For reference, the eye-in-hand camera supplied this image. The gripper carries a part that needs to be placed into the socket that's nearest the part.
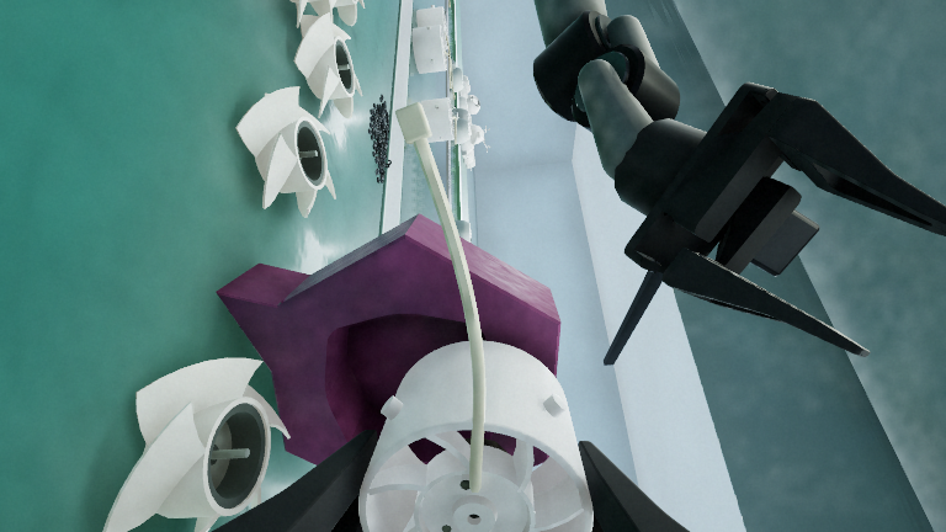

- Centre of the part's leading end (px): x=480, y=418
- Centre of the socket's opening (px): x=412, y=392
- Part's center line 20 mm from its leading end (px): x=477, y=472
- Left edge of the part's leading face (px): x=394, y=404
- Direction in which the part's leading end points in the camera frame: [0.06, -0.31, 0.95]
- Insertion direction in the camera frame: [0.04, -0.34, 0.94]
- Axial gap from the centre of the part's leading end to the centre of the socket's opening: 5.4 mm
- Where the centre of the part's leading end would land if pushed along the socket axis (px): x=480, y=406
